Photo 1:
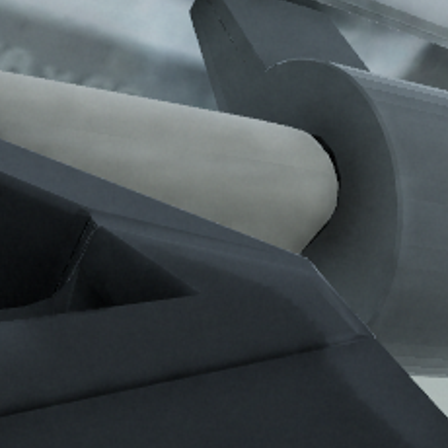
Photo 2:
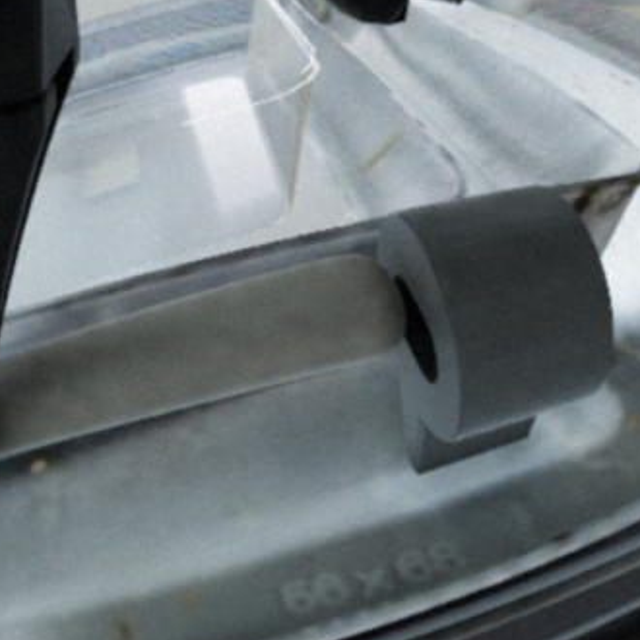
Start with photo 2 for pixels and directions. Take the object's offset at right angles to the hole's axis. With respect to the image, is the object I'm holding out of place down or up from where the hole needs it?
up
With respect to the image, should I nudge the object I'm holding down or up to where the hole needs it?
down
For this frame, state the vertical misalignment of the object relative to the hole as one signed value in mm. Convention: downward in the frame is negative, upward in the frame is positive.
+7 mm
